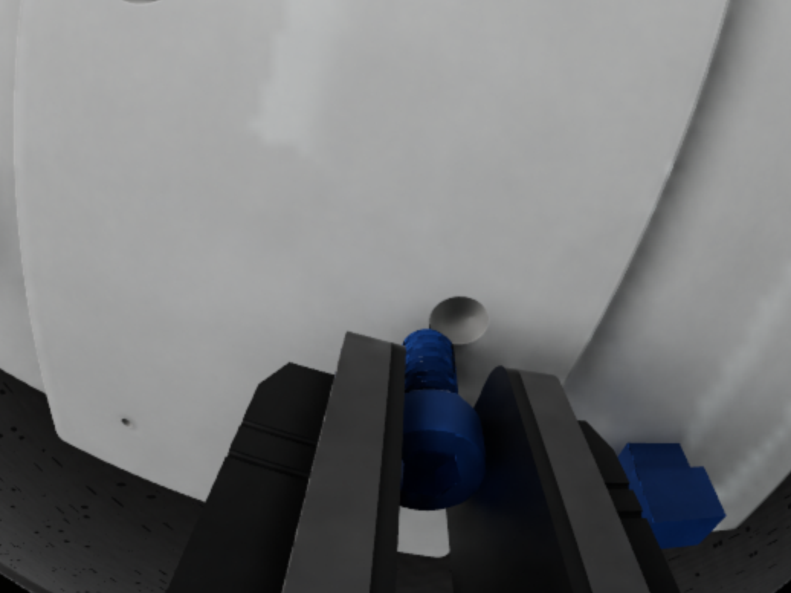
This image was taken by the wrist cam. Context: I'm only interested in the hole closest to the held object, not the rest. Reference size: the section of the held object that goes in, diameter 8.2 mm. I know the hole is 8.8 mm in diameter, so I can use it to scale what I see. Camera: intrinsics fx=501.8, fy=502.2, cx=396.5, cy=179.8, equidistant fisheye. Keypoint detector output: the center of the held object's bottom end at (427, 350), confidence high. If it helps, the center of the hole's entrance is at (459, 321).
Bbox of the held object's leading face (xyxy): [401, 327, 453, 372]
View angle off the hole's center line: 36°
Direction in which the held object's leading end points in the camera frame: [0.05, -0.17, 0.98]
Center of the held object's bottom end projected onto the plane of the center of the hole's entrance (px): (427, 342)
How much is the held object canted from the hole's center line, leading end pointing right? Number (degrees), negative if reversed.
-1
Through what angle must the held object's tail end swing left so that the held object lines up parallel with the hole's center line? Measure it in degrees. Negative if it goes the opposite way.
+1
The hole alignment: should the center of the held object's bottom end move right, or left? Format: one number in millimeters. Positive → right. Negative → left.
+5
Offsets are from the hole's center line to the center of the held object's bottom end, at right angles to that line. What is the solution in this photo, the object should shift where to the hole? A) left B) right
B
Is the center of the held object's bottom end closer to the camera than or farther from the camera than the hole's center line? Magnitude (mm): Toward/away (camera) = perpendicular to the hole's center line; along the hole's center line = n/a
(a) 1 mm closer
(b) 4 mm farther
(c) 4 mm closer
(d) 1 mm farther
b
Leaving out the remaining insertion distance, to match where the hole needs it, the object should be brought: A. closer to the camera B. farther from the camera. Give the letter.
A
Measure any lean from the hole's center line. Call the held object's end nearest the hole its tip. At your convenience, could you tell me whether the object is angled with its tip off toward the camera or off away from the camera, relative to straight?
Away
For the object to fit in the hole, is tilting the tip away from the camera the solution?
No
